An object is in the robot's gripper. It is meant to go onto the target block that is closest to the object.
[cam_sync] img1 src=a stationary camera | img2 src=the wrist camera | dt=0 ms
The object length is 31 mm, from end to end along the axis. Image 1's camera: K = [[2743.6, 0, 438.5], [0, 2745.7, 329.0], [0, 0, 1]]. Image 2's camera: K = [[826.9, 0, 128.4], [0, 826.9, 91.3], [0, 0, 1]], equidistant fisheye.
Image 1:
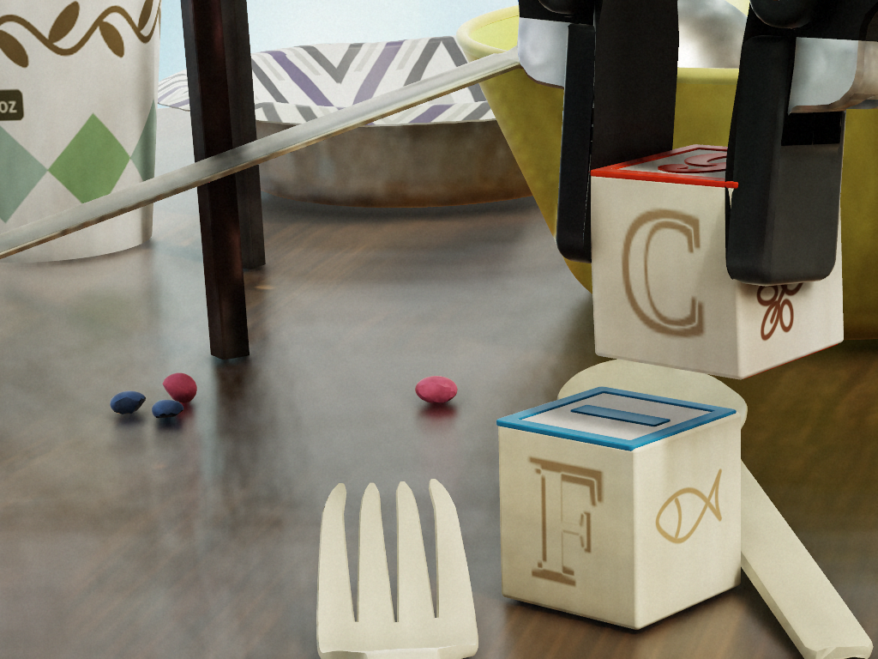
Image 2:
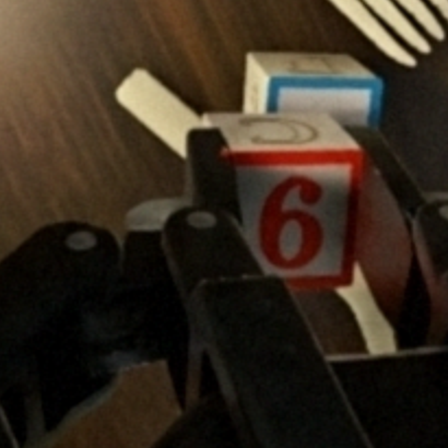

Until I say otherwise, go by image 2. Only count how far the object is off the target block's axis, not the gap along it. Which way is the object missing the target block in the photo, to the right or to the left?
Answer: It's missing it to the left.
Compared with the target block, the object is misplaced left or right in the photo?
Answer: Left
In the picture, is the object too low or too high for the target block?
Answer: It's too low in the picture.
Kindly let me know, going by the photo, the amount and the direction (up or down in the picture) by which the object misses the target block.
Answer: Down, 6.2 mm
